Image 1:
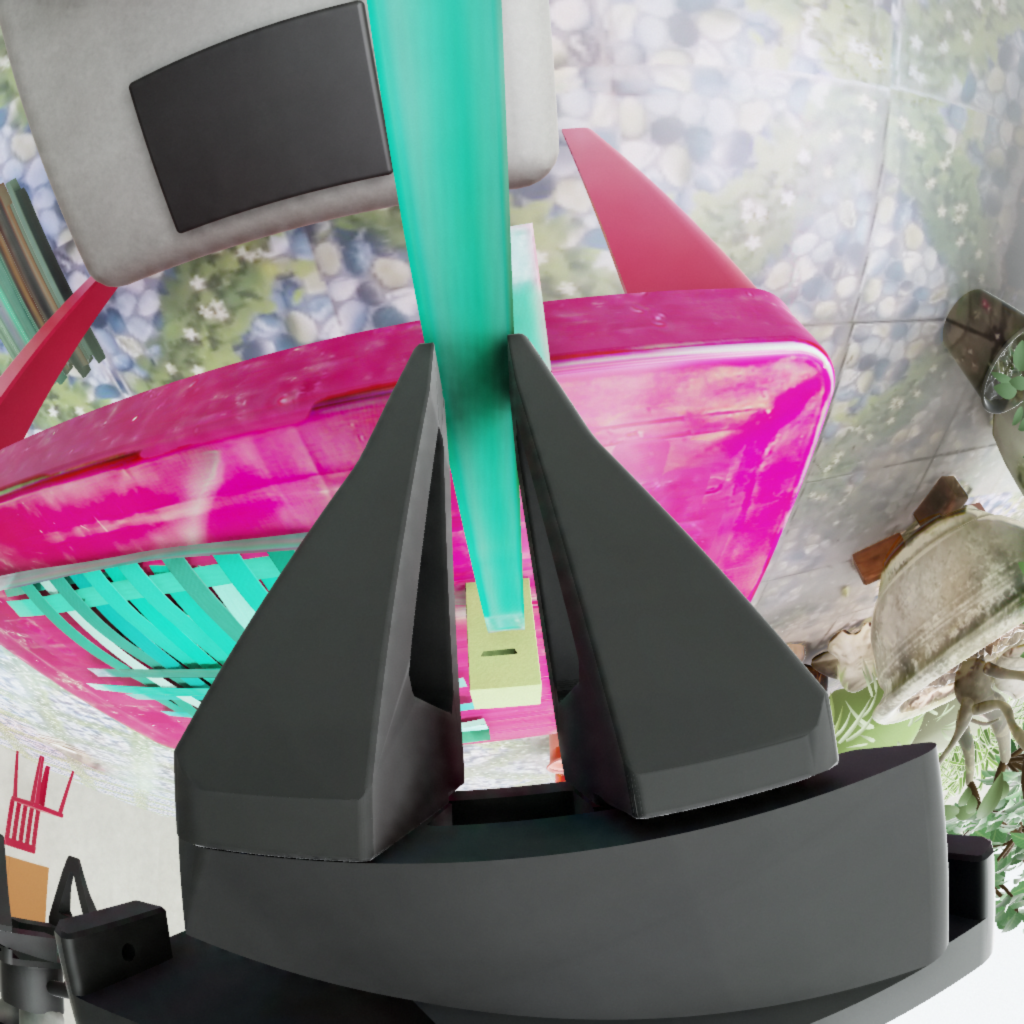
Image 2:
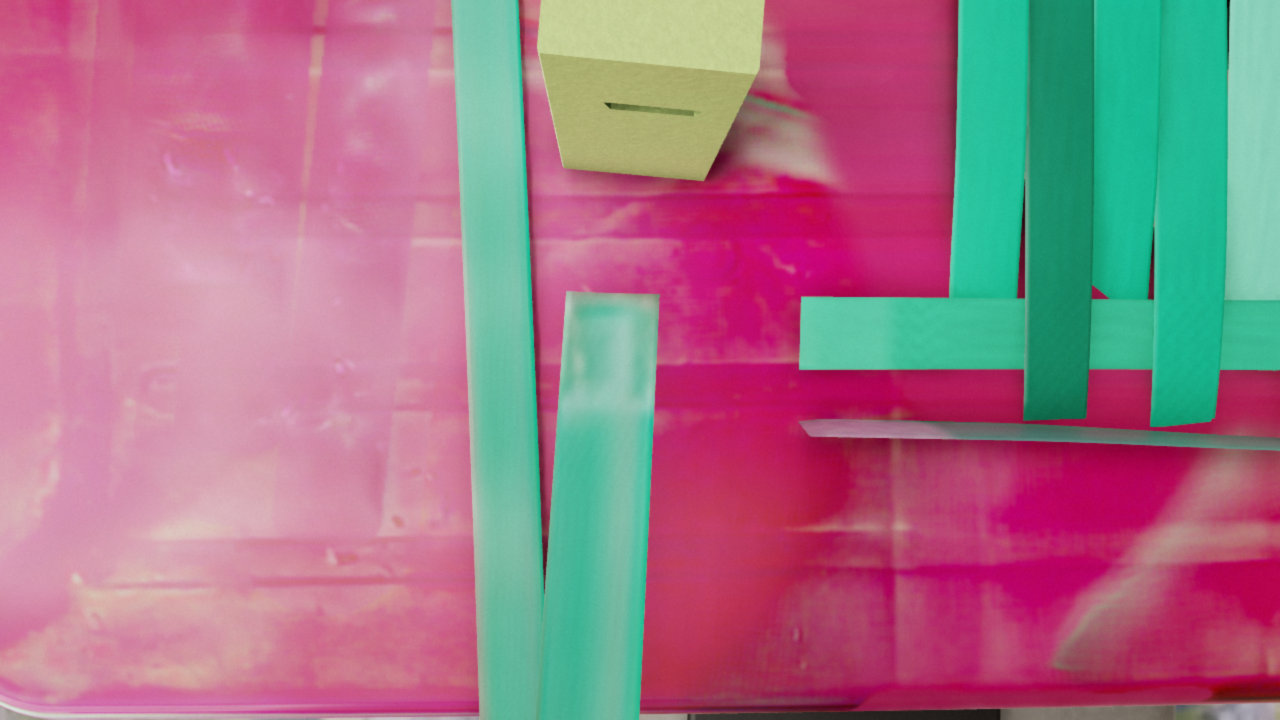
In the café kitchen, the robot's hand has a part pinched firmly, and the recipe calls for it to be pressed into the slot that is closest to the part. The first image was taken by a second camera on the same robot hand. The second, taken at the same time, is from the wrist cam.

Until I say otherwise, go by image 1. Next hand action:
Tilt the part's rear end 9 deg away from the viewer, pivoting on its leading end. Shift the part 4.3 mm to the left and 6.1 mm away from the viewer. Then slide it straight in.
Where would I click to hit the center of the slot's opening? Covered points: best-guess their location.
(498, 652)
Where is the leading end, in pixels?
(506, 631)
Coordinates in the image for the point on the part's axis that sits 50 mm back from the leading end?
(500, 583)
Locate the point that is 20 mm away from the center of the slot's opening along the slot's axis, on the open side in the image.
(496, 633)
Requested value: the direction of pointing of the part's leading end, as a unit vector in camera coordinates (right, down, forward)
[0.03, 0.52, 0.85]
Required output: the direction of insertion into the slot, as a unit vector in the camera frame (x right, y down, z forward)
[0.03, 0.65, 0.76]
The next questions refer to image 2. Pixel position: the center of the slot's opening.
(652, 109)
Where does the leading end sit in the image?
(613, 291)
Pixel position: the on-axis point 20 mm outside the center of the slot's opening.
(643, 222)
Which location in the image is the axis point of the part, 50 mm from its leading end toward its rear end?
(592, 605)
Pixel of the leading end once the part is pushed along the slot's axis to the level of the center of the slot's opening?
(629, 94)
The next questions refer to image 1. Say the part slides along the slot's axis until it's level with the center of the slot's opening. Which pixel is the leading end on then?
(509, 663)
